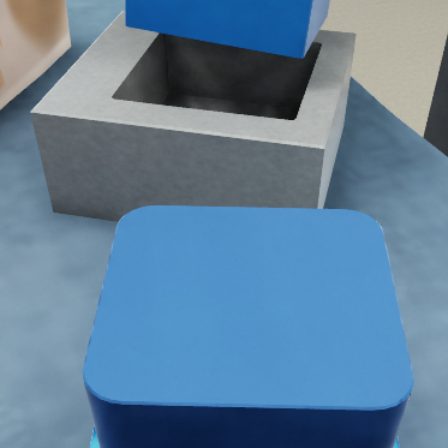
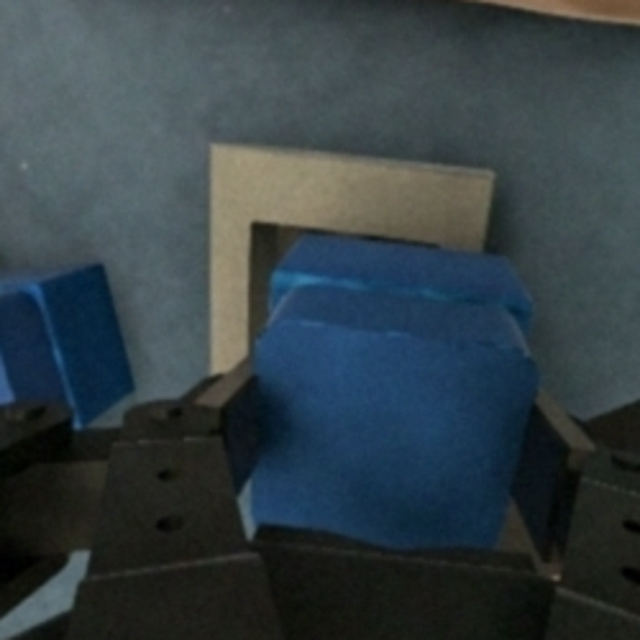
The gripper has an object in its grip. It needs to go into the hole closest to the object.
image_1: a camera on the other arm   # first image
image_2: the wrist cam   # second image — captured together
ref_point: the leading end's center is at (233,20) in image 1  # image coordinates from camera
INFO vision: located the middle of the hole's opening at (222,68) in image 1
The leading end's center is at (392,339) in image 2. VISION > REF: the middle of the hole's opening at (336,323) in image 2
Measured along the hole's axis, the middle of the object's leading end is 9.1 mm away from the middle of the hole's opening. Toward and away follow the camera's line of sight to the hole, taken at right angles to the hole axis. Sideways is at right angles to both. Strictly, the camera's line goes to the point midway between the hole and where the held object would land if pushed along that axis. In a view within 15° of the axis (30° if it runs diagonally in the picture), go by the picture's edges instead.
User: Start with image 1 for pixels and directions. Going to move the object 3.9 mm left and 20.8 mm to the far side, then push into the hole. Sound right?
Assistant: No. That move goes the wrong way. Swing the object's back end 5 degrees left and 6 degrees to the near side, pivoting on its leading end. Shift the object 3.9 mm left and 20.8 mm to the near side. Then guide it straight in.

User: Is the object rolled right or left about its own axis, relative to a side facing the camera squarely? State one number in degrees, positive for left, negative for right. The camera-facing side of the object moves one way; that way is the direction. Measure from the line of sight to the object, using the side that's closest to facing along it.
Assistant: 12
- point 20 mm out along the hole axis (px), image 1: (222,10)
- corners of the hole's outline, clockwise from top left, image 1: (164,26), (322,42), (295,121), (108,98)
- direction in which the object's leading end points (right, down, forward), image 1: [-0.10, 0.73, 0.67]
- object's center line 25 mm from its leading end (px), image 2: (390,377)
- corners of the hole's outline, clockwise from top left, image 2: (249,219), (441,244), (416,421), (246,392)
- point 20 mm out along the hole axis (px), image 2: (320,344)
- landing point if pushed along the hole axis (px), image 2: (396,330)
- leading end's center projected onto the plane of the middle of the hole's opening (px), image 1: (233,45)
